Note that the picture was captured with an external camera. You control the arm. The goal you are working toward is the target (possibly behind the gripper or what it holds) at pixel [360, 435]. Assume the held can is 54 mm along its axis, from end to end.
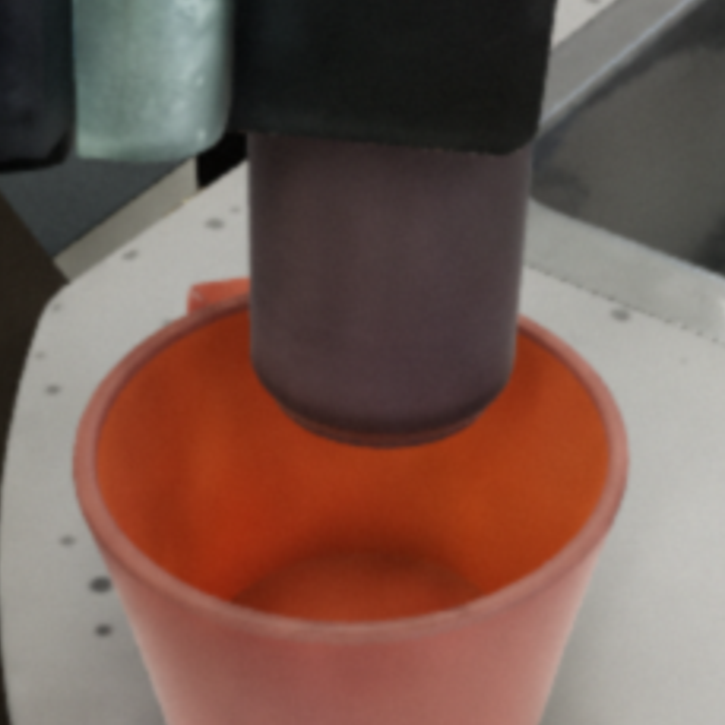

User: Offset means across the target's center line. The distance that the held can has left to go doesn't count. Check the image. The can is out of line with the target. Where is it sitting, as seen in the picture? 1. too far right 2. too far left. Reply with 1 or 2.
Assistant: 1
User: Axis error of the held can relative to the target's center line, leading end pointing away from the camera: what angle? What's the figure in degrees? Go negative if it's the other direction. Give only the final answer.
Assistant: -3
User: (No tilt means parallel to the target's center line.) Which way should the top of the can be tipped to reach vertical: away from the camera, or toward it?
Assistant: toward
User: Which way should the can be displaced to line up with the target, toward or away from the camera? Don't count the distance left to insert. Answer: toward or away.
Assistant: toward
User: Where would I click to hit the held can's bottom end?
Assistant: [383, 381]
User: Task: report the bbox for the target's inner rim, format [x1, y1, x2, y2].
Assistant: [96, 287, 609, 617]
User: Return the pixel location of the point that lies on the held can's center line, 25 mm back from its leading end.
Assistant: [391, 183]
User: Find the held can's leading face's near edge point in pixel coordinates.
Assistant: [383, 452]
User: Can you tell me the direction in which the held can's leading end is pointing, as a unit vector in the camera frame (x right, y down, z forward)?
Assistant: [-0.16, 0.80, 0.57]
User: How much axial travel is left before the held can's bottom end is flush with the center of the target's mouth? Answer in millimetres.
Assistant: 3 mm
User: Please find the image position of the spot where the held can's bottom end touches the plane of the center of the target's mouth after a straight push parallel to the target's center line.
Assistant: [382, 404]
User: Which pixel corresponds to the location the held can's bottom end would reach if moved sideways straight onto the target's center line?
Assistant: [360, 412]
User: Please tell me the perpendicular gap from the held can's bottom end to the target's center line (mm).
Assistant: 6 mm
